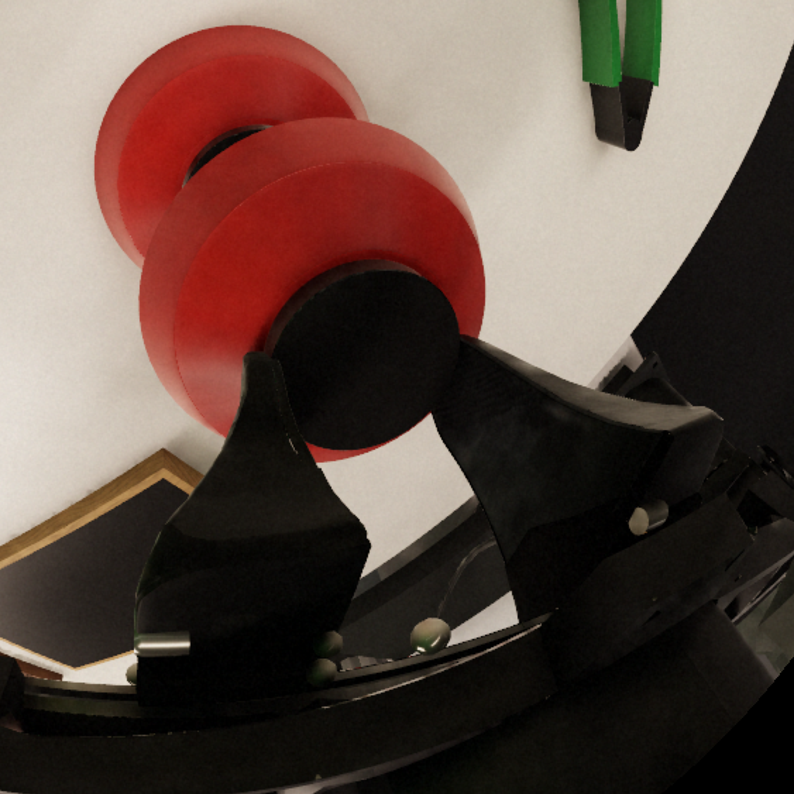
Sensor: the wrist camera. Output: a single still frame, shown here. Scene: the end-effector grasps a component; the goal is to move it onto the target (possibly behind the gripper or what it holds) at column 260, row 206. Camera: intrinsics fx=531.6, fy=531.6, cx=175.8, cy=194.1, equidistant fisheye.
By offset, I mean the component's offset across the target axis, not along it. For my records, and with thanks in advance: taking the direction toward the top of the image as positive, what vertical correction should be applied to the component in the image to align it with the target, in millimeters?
+24.2 mm
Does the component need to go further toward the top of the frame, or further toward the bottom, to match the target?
Further toward the top
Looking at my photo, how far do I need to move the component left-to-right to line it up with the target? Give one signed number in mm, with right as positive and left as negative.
-16.9 mm
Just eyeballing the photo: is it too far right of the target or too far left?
It's too far right.
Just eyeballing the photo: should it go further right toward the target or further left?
It should go further left.
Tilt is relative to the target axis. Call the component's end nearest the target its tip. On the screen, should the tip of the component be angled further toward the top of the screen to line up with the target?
Yes
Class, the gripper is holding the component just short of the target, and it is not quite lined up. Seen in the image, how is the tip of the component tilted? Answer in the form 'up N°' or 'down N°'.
down 7°
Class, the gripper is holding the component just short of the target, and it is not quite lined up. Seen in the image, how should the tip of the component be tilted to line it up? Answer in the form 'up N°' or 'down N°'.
up 7°
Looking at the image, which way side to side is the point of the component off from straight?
Right
